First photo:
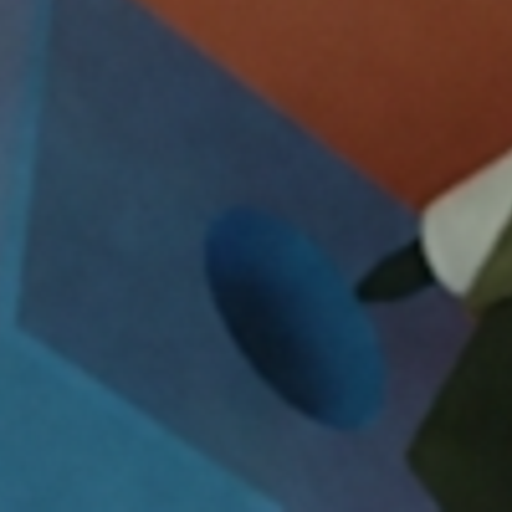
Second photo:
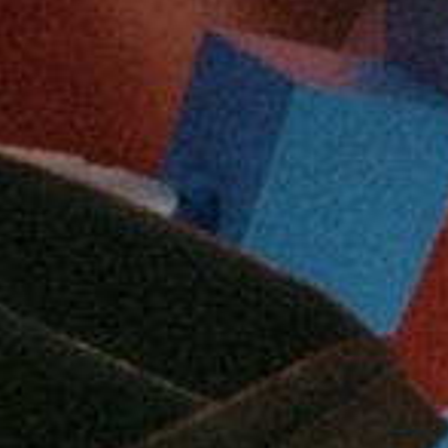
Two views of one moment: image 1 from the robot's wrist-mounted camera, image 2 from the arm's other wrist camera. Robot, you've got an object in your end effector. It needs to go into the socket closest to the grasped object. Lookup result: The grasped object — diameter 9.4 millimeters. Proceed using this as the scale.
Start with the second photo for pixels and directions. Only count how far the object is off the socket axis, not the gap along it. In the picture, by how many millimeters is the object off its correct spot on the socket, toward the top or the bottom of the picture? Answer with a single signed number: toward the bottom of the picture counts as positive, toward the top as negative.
-1.9 mm
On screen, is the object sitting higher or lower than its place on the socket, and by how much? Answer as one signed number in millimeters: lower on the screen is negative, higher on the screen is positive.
+1.9 mm
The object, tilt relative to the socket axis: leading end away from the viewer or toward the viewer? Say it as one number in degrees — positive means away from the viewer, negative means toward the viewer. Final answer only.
12.6
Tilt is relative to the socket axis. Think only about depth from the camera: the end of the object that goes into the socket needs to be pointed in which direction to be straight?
Toward the camera
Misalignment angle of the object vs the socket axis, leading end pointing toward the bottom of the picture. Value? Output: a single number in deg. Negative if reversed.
1.9
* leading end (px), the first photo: (360, 294)
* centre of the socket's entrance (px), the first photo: (296, 316)
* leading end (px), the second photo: (188, 201)
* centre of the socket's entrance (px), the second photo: (198, 214)
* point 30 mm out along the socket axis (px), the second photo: (27, 206)
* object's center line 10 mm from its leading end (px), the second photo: (143, 196)
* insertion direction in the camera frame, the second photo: [0.85, 0.02, 0.53]
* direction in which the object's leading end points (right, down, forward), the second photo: [0.71, 0.04, 0.70]
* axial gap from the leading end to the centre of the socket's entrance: 0.0022 m
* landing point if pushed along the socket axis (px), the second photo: (199, 202)
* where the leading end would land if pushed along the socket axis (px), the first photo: (322, 324)
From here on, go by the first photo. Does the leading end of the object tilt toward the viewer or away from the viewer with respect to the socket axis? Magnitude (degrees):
5.0° away
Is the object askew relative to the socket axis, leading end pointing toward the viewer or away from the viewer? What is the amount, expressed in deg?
5.0° away
